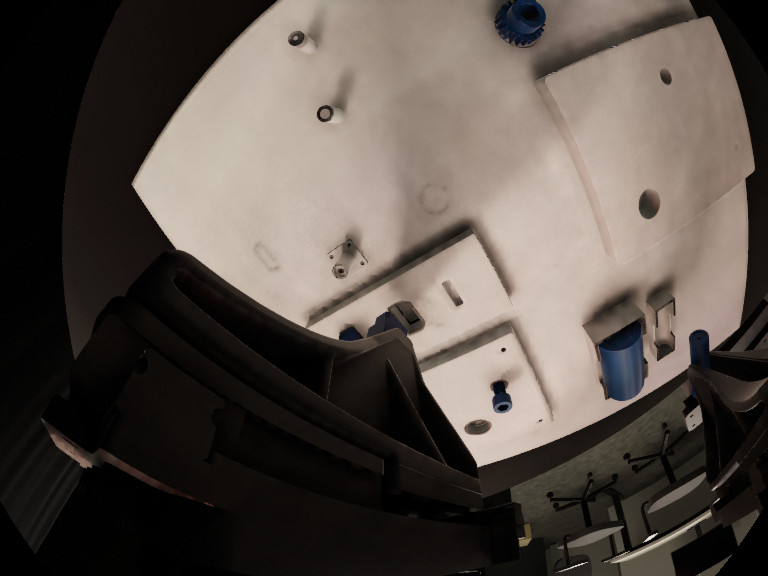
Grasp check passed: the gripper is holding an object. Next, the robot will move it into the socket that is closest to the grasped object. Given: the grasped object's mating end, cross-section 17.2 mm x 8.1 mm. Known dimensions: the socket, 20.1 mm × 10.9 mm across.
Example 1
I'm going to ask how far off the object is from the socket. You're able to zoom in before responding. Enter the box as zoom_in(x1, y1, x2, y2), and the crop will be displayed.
zoom_in(320, 270, 430, 380)
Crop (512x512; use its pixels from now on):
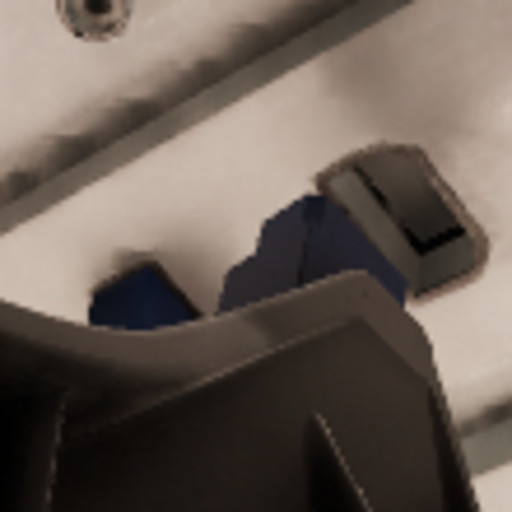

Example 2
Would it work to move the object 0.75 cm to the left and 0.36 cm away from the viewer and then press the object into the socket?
No. That move goes the wrong way. Turn the object 5° clockwise, as seen from its tail end. Shift the object 0.75 cm to the right and 0.36 cm away from the viewer. Then push it straight in.

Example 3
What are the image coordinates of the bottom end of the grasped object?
(339, 256)

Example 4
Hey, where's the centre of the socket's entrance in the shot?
(409, 222)

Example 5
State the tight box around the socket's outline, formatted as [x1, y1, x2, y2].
[327, 153, 478, 293]

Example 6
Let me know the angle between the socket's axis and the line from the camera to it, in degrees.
34°

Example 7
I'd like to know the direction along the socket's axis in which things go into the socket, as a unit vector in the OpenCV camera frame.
[0.12, -0.48, 0.87]

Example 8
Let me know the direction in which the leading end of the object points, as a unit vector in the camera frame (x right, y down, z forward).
[0.11, -0.48, 0.87]

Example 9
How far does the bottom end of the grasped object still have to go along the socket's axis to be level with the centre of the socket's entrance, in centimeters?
1.37 cm

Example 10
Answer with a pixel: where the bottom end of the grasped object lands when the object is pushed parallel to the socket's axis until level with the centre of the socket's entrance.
(350, 189)

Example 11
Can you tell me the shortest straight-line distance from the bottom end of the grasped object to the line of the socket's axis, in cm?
0.83 cm
